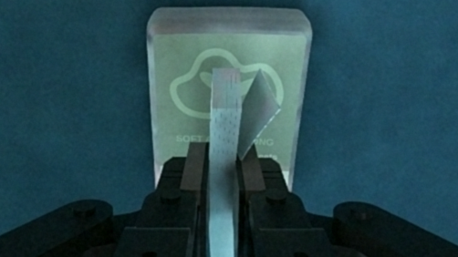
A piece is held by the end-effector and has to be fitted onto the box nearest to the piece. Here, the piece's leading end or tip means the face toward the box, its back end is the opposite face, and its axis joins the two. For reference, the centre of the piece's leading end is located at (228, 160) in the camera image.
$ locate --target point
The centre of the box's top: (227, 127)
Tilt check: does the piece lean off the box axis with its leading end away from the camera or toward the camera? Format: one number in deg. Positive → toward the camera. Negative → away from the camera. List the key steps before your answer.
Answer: Leading end at (228, 160)
10 mm back along its center line: (228, 183)
If it were straight, that would be at (228, 181)
The difference has a component of 2.1 px away from the camera
At about 2.41 px/mm, that's 2.1 / 2.41 = 0.9 mm
Its back end leans asin(0.9 / 10) = 5° that way, so its leading end points toward the camera
So: 5
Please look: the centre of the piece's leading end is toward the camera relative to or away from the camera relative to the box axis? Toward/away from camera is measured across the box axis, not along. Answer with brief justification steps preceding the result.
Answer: Leading end at (228, 160), box at (227, 127)
Gap along the axis ≈ 15.6 mm
Pushed straight on, it lands at (227, 132)
Its miss has a component of 5.2 px away from the camera
Scale that way ≈ 2.26 px/mm
Offset = 5.2 / 2.26 = 2.3 mm
So: Away
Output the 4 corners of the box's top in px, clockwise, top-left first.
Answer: (151, 32), (307, 34), (288, 203), (160, 203)
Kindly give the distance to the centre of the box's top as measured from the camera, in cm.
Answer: 18.0 cm
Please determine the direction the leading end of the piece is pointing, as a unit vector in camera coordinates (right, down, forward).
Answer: [-0.02, -0.56, 0.83]
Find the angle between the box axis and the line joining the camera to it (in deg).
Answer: 36 degrees
